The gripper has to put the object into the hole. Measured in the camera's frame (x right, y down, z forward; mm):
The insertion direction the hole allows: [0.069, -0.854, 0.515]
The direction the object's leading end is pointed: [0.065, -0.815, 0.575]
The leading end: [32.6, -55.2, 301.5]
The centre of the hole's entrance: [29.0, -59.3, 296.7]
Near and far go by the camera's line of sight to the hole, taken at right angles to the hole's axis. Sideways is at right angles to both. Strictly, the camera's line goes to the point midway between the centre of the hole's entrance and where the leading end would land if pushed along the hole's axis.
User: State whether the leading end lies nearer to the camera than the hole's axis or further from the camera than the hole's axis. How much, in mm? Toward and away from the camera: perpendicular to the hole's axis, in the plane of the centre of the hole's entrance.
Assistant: further, 6.4 mm
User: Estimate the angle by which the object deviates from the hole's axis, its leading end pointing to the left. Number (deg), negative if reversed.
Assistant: 1
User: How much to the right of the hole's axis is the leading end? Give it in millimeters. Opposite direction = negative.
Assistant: 3.2
